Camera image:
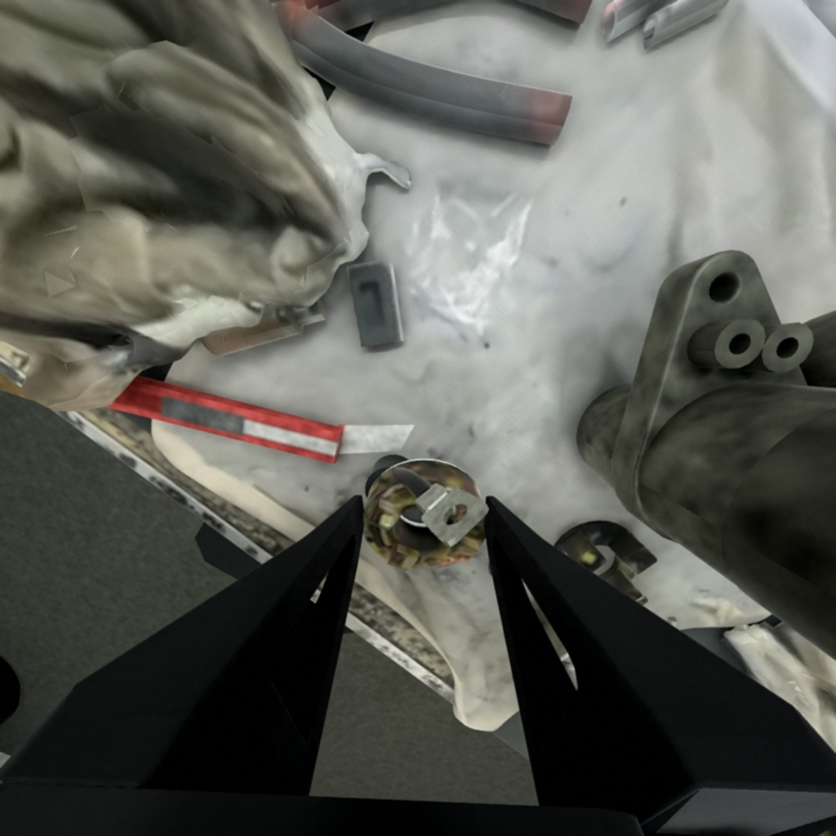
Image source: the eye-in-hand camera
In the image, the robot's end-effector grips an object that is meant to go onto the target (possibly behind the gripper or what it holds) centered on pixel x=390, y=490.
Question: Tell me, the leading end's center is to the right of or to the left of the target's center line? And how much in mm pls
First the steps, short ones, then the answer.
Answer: Leading end at (424, 503), target at (390, 490)
Gap along the axis ≈ 8.3 mm
Pushed straight on, it lands at (424, 493)
Its miss has a component of 34.1 px to the right
Scale that way ≈ 1.96 px/mm
Offset = 34.1 / 1.96 = 17.4 mm
Answer: right, 17.4 mm
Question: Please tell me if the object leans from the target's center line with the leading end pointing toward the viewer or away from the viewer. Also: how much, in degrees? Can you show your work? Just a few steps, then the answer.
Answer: If it were straight, the object would be seen about 32° from end-on
It's seen about 45° from end-on
Its back end leans 45 - 32 = 13° away from the viewer, so its leading end points toward the viewer
Answer: toward, 13 deg
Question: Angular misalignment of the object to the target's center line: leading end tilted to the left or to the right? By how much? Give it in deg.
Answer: left, 2 deg
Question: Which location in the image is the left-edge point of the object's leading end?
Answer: (370, 498)
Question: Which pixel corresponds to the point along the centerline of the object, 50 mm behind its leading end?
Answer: (425, 625)
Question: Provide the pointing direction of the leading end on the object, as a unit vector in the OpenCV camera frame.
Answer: [0.01, -0.45, 0.89]
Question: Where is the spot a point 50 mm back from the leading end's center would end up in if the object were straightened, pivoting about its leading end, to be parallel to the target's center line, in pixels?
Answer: (425, 599)
